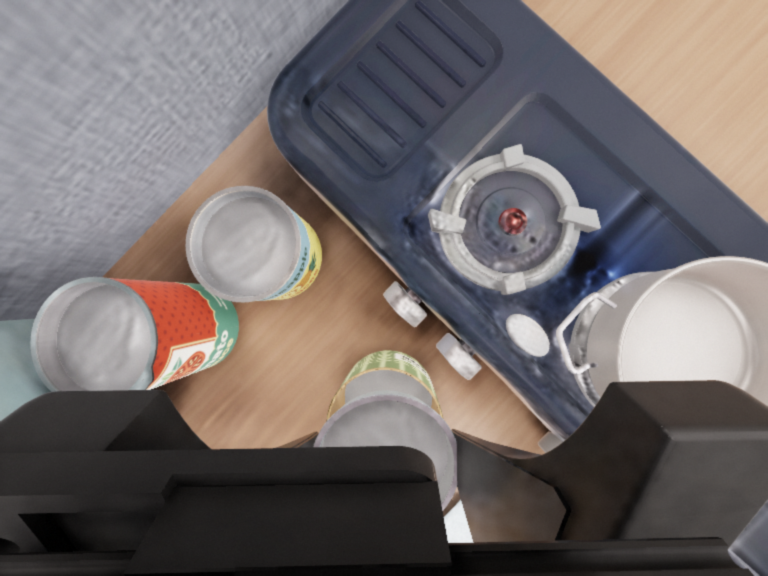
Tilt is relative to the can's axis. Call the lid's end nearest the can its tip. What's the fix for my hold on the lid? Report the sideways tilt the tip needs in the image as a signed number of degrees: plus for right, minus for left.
4°
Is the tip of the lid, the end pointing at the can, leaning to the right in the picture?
No
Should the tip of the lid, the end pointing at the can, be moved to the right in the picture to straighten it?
Yes
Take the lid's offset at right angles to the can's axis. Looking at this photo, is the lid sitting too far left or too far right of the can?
It's sitting too far right.
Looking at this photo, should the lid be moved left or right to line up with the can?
It should be moved left.
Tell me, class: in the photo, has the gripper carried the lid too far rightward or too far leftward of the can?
It has carried it too far rightward.
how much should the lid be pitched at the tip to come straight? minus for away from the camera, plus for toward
-6°
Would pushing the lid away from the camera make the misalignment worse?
Yes
